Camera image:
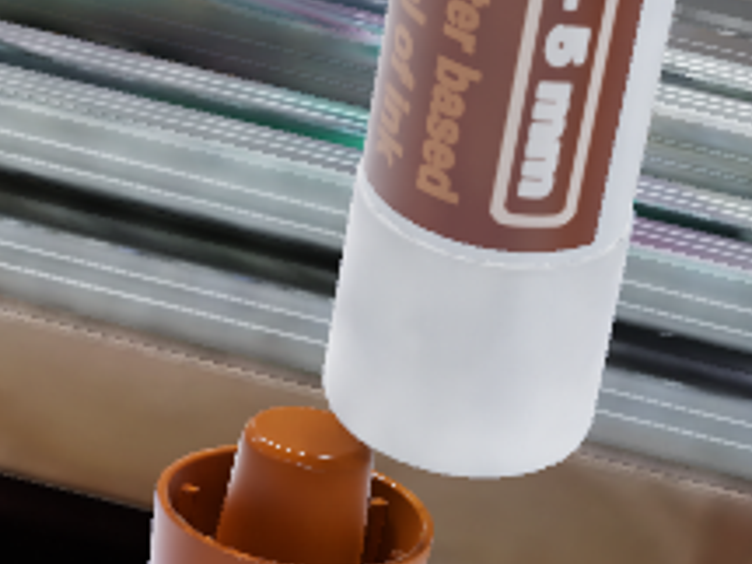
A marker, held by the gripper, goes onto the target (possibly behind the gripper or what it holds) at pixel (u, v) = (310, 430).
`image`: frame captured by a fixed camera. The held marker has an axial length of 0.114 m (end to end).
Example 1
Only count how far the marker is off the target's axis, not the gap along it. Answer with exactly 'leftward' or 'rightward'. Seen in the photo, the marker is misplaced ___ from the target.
rightward
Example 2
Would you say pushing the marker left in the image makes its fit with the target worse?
No
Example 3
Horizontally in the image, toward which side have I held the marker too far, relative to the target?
The right.
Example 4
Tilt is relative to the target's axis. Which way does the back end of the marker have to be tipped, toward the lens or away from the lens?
Away from the lens
